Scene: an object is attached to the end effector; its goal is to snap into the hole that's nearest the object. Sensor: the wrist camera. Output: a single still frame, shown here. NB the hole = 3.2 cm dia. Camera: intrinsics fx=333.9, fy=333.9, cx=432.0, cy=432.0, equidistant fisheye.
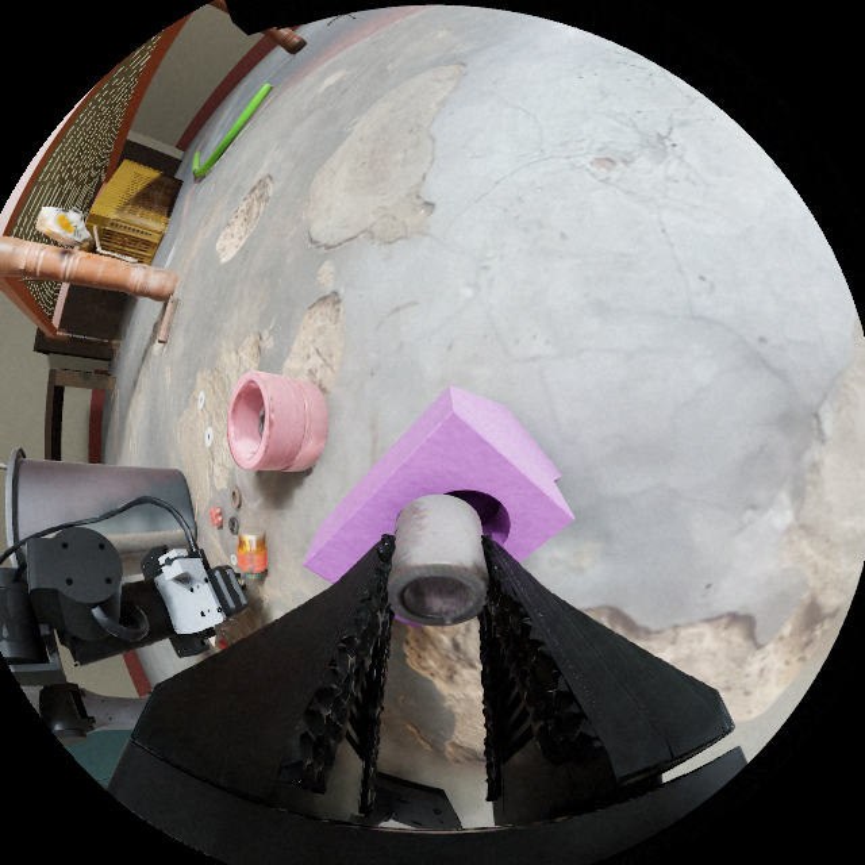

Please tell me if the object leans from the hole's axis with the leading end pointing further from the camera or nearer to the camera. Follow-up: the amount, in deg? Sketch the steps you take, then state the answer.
If it were straight, the object would be seen about 39° from end-on
It's seen about 40° from end-on
Its rear end leans 40 - 39 = 1° further from the camera, so its leading end points nearer to the camera
Answer: nearer, 1°

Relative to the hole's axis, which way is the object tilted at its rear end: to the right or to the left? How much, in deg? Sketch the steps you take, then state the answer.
Leading end at [438, 528]
20 mm back along its center line: [438, 573]
If it were straight, that would be at [438, 572]
The difference has a component of 0.4 px to the left
At about 3.64 px/mm, that's 0.4 / 3.64 = 0.1 mm
Its rear end leans asin(0.1 / 20) = 0° that way
Answer: 0°

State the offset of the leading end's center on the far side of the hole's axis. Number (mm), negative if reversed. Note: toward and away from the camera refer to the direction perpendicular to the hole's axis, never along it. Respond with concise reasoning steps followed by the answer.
Leading end at [438, 528], hole at [462, 530]
Gap along the axis ≈ 1.1 mm
Pushed straight in, it lands at [438, 526]
Its miss has a component of 5.8 px nearer to the camera
Scale that way ≈ 2.34 px/mm
Offset = 5.8 / 2.34 = 2.5 mm
Answer: -2.5

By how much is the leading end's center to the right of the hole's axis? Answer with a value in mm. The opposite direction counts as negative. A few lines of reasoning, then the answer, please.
Leading end at [438, 528], hole at [462, 530]
Gap along the axis ≈ 1.1 mm
Pushed straight in, it lands at [438, 526]
Its miss has a component of 24.2 px to the left
Scale that way ≈ 3.06 px/mm
Offset = 24.2 / 3.06 = 7.9 mm
Answer: -7.9

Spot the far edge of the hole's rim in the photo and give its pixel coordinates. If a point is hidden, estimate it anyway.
[463, 564]

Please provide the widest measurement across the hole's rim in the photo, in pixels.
97 px

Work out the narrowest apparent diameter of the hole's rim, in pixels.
74 px

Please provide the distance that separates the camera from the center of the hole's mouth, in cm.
11.1 cm

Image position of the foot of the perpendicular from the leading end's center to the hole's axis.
[462, 532]
